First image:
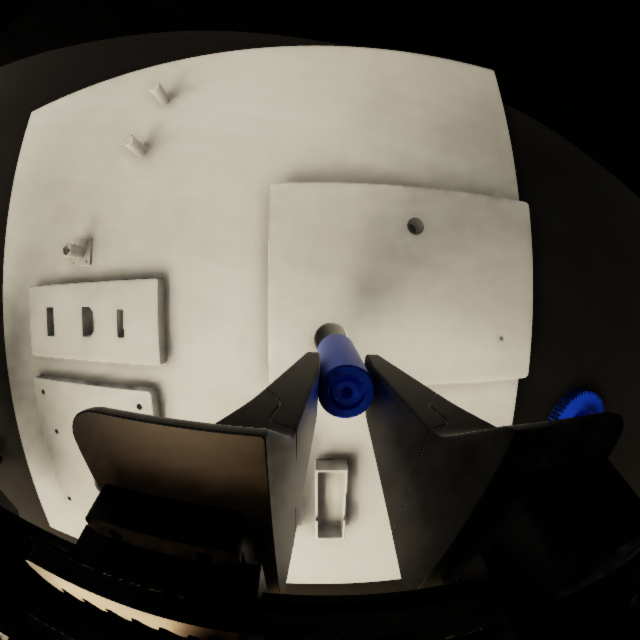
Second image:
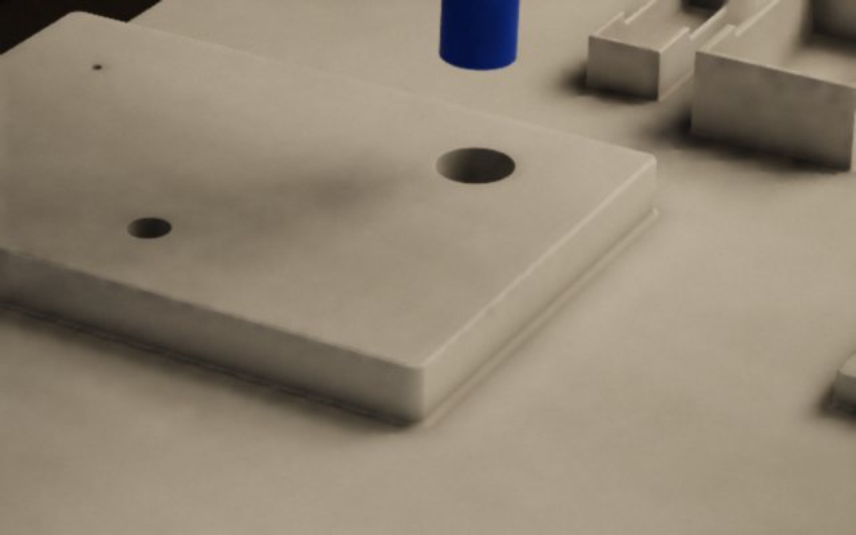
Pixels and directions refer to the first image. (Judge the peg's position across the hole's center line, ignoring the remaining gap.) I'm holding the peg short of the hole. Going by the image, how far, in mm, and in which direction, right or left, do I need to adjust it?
1 mm, left

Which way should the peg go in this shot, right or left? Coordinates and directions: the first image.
It should go left.

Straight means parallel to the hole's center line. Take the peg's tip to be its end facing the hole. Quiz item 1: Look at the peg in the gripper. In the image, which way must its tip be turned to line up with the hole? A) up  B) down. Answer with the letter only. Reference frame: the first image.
B

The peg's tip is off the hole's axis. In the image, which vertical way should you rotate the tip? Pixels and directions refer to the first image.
Down

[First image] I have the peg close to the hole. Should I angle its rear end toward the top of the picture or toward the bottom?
Top

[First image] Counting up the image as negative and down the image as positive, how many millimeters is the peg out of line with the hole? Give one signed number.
+2 mm

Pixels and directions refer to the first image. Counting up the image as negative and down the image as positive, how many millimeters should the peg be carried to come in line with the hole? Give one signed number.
-2 mm
